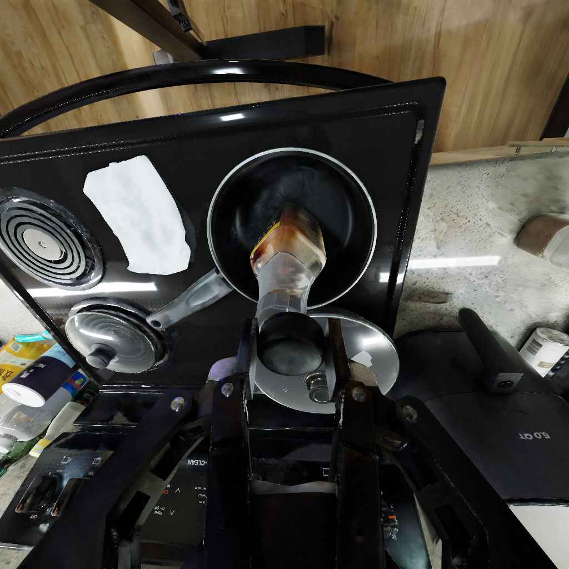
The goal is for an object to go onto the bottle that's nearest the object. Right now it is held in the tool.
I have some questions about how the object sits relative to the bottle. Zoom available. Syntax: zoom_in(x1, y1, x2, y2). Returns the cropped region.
zoom_in(200, 280, 350, 430)
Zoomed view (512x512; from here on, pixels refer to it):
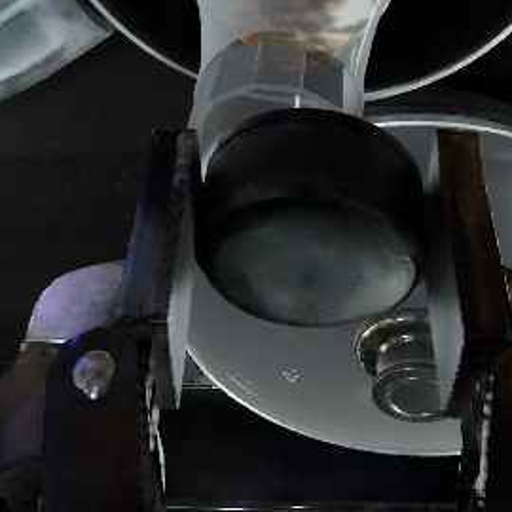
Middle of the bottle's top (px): (273, 154)
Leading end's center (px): (314, 178)
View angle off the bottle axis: 42.8°
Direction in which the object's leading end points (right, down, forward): [0.06, -0.59, 0.81]
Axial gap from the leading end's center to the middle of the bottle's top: 6 mm
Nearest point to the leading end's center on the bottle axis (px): (270, 176)
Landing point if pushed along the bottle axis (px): (315, 156)
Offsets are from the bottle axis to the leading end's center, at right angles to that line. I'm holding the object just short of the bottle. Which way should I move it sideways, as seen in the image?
Left.
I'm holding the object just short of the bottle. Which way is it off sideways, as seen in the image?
Right.
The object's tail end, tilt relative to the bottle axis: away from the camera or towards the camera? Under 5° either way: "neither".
neither
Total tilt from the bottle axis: 3.9°
